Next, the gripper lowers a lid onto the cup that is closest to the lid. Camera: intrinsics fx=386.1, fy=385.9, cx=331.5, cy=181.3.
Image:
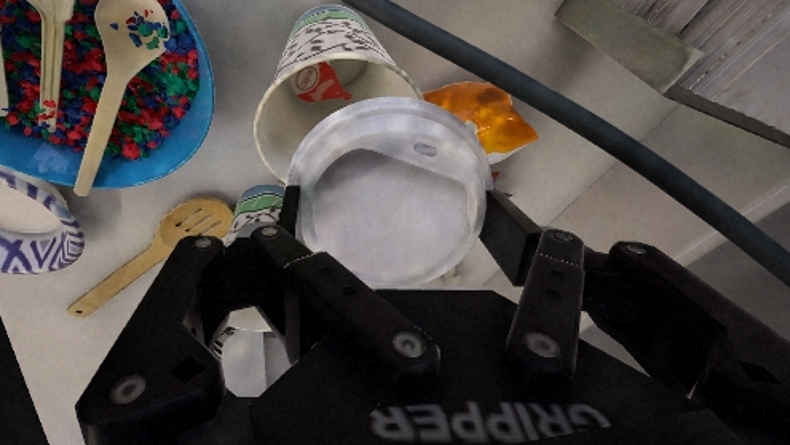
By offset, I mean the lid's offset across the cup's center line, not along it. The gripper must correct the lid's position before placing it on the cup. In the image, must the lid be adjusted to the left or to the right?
To the left
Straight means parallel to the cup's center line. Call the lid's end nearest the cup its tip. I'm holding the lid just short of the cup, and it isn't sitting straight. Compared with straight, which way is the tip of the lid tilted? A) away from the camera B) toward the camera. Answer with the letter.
A
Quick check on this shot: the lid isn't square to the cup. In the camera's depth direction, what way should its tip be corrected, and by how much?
Toward the camera, 18°
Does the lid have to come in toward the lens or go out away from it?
in
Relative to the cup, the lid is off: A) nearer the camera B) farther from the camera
B
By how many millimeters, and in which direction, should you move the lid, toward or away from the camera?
8.9 mm toward the camera
